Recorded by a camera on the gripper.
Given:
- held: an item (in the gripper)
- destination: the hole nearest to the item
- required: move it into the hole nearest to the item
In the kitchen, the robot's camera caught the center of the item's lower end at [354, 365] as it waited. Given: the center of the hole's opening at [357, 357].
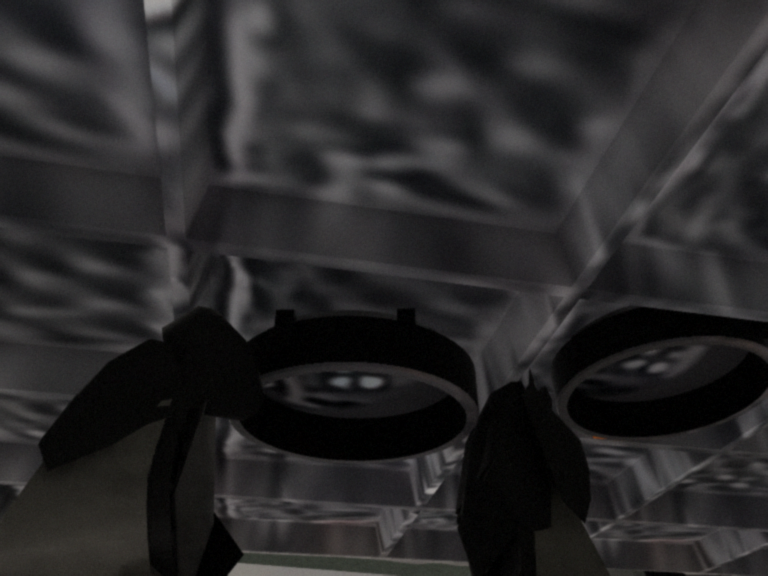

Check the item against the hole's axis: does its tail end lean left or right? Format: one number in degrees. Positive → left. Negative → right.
0
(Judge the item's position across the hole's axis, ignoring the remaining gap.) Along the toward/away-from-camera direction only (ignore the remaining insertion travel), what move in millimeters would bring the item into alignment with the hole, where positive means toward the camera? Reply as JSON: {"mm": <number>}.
{"mm": -2.7}
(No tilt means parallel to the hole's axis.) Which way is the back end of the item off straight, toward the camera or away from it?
Away from the camera, by 3°.
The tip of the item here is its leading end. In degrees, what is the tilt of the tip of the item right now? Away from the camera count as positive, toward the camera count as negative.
-3°
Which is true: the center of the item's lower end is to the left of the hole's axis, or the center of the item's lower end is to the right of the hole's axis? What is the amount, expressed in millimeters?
0.5 mm left
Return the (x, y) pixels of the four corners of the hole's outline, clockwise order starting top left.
[185, 249], [565, 296], [470, 427], [195, 404]
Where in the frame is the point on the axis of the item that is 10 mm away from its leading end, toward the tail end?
[353, 412]
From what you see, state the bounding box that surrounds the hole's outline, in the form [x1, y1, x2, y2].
[185, 249, 565, 427]
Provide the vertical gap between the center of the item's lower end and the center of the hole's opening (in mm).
3.5
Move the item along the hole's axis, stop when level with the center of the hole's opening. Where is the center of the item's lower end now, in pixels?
[355, 350]
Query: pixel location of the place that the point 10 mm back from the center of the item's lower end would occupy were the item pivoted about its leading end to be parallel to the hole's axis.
[353, 411]
